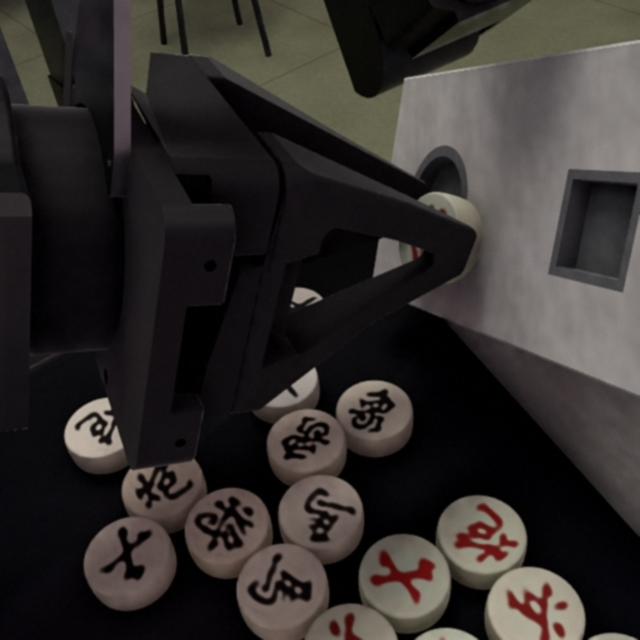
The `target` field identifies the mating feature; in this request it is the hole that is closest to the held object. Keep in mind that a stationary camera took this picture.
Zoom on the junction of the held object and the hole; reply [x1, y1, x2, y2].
[330, 70, 620, 360]
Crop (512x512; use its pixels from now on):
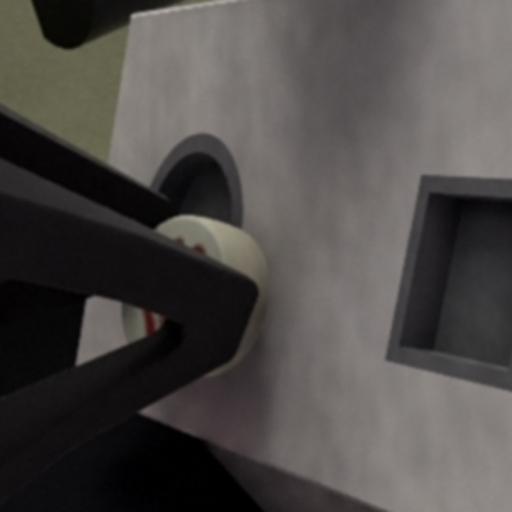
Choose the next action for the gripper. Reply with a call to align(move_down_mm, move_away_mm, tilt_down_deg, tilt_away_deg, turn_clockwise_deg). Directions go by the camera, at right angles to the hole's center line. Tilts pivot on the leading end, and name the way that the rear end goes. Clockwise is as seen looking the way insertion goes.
align(-10.8, 18.6, 5, 11, 0)
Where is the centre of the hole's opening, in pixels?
(185, 236)
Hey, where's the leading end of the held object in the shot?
(215, 302)
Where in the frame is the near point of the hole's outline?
(230, 241)
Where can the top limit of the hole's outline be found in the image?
(198, 151)
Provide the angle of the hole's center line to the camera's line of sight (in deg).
60 degrees
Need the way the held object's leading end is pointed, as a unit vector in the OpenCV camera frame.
[0.82, 0.12, 0.57]
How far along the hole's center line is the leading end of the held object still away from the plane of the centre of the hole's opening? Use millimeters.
2.9 mm
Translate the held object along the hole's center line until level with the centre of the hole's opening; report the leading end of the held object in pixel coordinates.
(229, 304)
